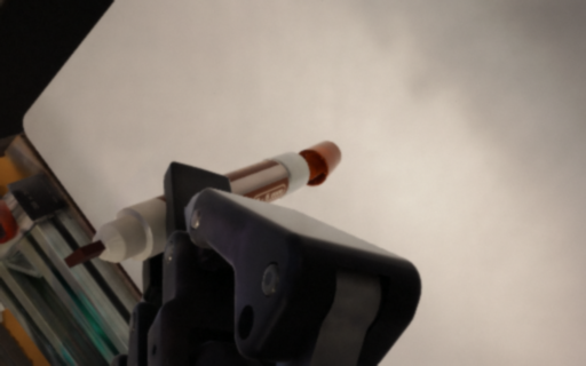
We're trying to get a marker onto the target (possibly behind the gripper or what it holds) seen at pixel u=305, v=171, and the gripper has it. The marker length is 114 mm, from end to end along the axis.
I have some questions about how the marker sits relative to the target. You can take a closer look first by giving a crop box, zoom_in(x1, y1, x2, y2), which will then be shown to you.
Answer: zoom_in(220, 130, 340, 250)
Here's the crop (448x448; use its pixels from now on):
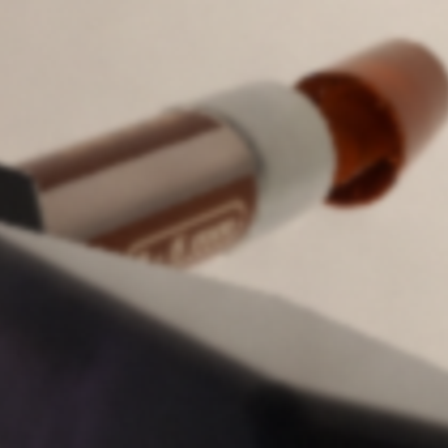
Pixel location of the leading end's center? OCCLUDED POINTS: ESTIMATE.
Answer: x=271, y=153
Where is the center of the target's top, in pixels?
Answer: x=320, y=153
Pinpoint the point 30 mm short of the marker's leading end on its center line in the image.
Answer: x=123, y=211
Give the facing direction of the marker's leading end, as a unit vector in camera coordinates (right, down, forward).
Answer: [0.52, -0.23, 0.82]
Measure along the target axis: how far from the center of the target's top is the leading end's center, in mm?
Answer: 10 mm
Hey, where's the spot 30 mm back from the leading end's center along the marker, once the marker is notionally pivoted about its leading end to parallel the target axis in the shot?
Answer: x=154, y=237
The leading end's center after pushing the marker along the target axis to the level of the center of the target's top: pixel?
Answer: x=305, y=128
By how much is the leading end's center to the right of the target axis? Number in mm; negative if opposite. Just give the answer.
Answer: -2
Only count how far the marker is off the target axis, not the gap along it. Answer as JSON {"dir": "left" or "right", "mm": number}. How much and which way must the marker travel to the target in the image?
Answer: {"dir": "right", "mm": 2}
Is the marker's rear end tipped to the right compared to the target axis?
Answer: no
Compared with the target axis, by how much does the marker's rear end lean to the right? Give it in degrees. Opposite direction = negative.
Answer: -7
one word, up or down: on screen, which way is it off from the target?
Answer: up
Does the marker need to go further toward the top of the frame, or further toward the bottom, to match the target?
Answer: Further toward the bottom
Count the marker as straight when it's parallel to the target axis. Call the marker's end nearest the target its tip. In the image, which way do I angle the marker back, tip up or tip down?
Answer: Tip up
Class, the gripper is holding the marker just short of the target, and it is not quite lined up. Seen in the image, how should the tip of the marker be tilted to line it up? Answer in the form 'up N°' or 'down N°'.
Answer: up 4°
